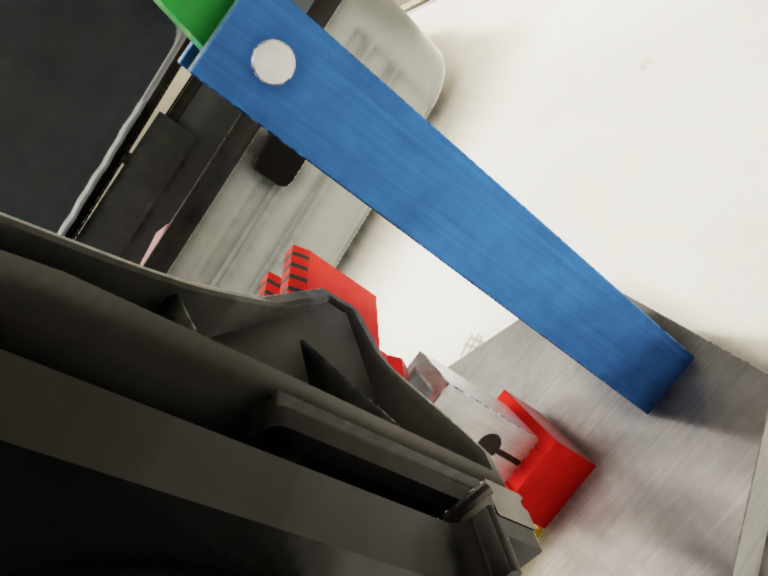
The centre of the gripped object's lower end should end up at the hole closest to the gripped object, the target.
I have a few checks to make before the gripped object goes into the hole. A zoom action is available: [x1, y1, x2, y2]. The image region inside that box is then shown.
[370, 330, 480, 440]
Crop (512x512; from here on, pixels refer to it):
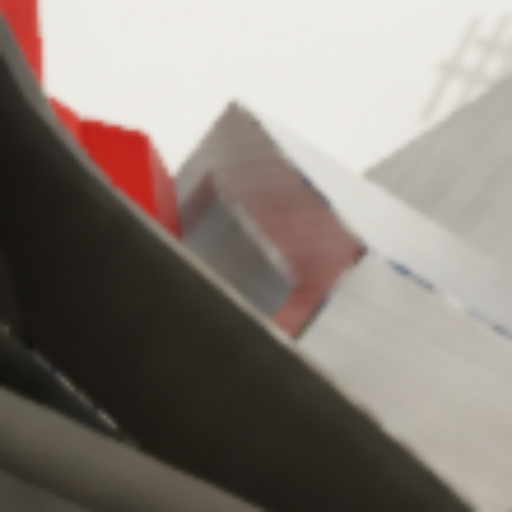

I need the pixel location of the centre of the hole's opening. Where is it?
(202, 289)

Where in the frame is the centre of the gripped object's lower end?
(162, 257)

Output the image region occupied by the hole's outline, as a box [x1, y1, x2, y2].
[116, 178, 293, 407]

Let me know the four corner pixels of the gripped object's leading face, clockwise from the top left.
(129, 219), (182, 174), (197, 296), (141, 343)

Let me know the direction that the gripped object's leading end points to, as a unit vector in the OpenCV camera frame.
[0.75, 0.52, 0.41]

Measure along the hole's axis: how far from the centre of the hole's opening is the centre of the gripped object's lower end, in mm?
1.9 mm

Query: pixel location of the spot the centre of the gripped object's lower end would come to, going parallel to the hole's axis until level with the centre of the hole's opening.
(182, 269)

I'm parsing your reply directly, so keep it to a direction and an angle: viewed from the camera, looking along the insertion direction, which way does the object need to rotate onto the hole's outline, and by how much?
counterclockwise 20°

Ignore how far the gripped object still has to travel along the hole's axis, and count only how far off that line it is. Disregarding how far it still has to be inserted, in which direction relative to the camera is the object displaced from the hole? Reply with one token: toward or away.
away

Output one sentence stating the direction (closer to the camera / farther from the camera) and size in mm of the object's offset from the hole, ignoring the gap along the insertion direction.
The object is 3.1 mm farther from the camera.

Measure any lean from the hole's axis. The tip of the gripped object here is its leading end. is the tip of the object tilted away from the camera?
no
